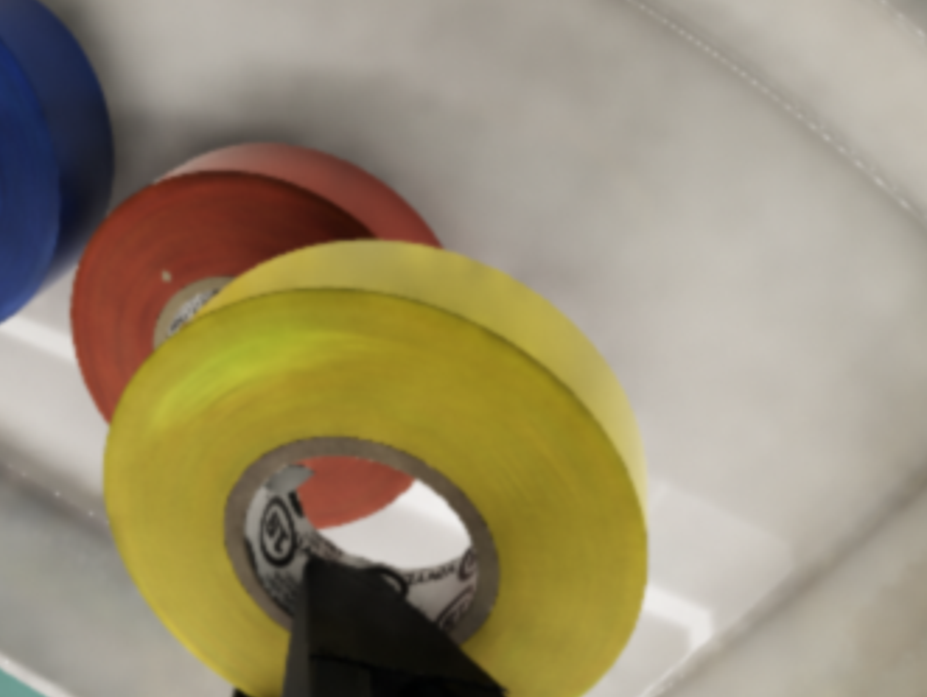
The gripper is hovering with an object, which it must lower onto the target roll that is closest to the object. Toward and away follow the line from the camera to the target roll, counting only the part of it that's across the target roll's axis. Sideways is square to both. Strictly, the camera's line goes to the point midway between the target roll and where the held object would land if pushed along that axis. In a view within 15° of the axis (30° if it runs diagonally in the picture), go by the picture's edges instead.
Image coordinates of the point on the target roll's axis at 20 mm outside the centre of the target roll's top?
(192, 430)
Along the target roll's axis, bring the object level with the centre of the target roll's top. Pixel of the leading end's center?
(428, 403)
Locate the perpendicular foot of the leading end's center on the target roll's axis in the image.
(182, 443)
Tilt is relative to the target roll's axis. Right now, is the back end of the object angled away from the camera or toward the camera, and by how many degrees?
Toward the camera, 4 degrees
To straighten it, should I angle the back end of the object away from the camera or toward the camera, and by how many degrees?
Away from the camera, 4 degrees
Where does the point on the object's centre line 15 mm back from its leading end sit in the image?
(362, 546)
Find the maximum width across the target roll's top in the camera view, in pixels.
410 px
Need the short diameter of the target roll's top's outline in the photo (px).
323 px
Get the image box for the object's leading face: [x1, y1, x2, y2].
[159, 239, 646, 664]
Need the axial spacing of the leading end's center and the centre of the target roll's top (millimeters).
24 mm
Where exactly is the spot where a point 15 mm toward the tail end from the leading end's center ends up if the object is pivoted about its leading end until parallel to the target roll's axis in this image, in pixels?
(358, 550)
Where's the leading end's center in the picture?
(389, 485)
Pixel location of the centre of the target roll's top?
(242, 370)
